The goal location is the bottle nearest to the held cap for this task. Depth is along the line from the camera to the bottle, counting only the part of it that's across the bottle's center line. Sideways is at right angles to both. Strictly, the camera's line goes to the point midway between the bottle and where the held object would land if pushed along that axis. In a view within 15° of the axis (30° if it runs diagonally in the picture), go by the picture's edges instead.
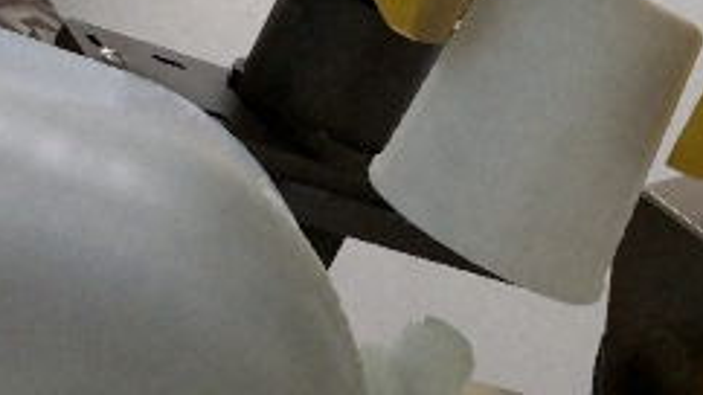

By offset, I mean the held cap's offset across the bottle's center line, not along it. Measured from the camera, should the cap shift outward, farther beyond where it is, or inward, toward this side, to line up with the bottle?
Inward
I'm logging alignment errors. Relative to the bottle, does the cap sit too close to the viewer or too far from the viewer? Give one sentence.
It sits too far from the viewer.
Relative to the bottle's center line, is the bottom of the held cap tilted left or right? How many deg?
Right, 1 deg
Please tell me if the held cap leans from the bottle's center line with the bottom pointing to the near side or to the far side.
Near side
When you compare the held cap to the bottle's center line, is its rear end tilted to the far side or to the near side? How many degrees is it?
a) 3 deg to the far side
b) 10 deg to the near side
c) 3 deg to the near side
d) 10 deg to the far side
a
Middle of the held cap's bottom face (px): (477, 233)
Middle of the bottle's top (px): (447, 333)
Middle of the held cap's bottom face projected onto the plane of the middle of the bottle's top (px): (443, 296)
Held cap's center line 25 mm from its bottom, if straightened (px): (587, 31)
